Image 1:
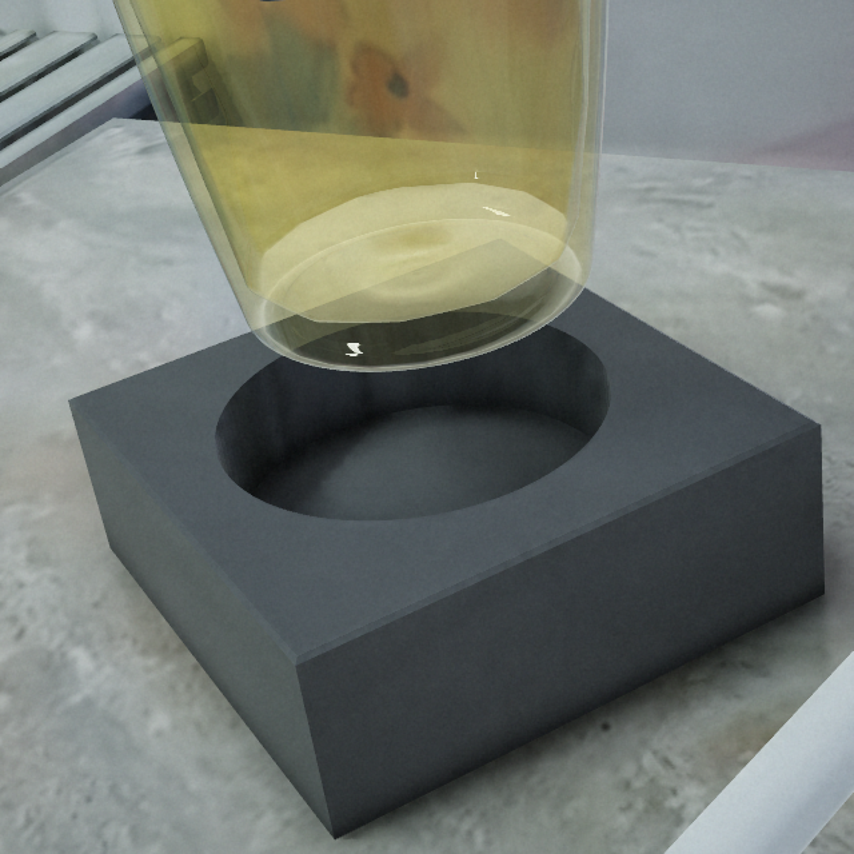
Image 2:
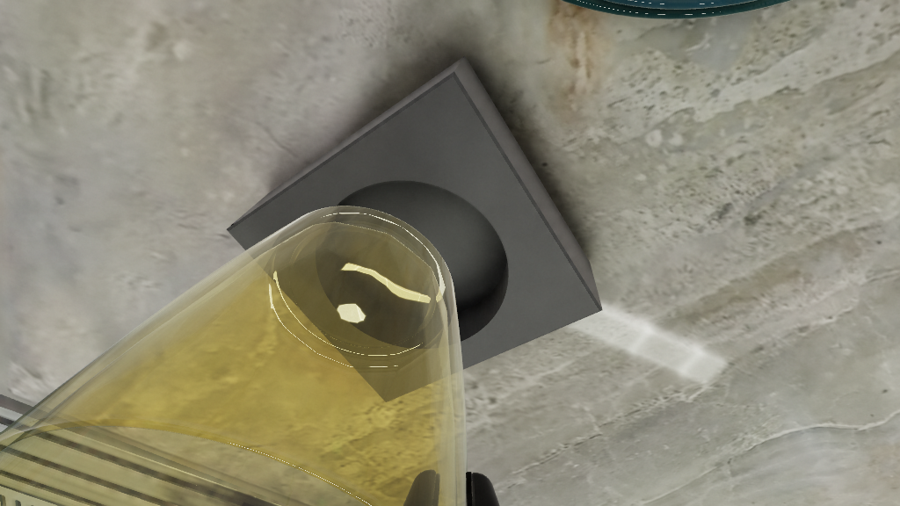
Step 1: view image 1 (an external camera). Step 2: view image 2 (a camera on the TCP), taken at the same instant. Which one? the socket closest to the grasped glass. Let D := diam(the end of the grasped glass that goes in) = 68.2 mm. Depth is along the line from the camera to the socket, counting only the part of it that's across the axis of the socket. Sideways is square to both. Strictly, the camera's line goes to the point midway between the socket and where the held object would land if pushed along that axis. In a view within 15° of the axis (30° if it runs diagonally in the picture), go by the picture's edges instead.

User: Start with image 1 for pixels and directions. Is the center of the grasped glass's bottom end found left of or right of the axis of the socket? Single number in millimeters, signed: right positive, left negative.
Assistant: 4.5

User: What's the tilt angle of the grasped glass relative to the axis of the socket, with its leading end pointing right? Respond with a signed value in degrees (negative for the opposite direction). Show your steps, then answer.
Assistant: Leading end at [418, 288]
30 mm back along its center line: [391, 129]
If it were straight, that would be at [393, 128]
The difference has a component of 2.5 px left
At about 6.0 px/mm, that's 2.5 / 6.0 = 0.4 mm
Its tail end leans asin(0.4 / 30) = 1° that way, so its leading end points right
So: 1

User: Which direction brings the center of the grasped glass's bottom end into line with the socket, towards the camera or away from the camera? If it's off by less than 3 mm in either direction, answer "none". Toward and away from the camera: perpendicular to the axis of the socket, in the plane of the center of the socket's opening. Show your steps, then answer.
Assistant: Image 1: leading end at [418, 288], socket at [411, 406]
Image 2: leading end at [361, 289], socket at [410, 272]
Let g be the gap along the axis, d the offset away from image 1's camera, and s the offset to the right in image 1
s ≈ 4.5 mm
In image 1 it looks 20.2 mm out along the axis: 0.87 g + 0.5 d = 20.2
In image 2 it looks -13.1 mm across the axis (right is positive): -0.88 d - 0.47 s = -13.1
Solving: g = 16.0 mm, d = 12.5 mm
So: towards

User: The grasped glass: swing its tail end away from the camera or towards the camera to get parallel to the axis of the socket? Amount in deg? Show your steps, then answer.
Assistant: Leading end at [418, 288]
30 mm back along its center line: [391, 129]
If it were straight, that would be at [393, 128]
The difference has a component of 0.2 px towards the camera
At about 2.16 px/mm, that's 0.2 / 2.16 = 0.1 mm
Its tail end leans asin(0.1 / 30) = 0° that way
So: 0°
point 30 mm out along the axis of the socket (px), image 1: [385, 251]
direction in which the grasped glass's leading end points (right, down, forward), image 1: [0.15, 0.84, 0.51]
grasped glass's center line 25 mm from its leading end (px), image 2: [338, 338]
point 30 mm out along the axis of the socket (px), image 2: [391, 324]
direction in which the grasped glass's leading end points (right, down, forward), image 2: [0.11, -0.49, 0.86]
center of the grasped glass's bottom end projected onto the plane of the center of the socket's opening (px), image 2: [374, 264]
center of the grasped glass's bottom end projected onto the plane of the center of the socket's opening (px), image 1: [431, 368]

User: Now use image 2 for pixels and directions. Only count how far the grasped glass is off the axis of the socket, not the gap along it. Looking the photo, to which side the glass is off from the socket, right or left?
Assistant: Left

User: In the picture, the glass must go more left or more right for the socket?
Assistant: More right
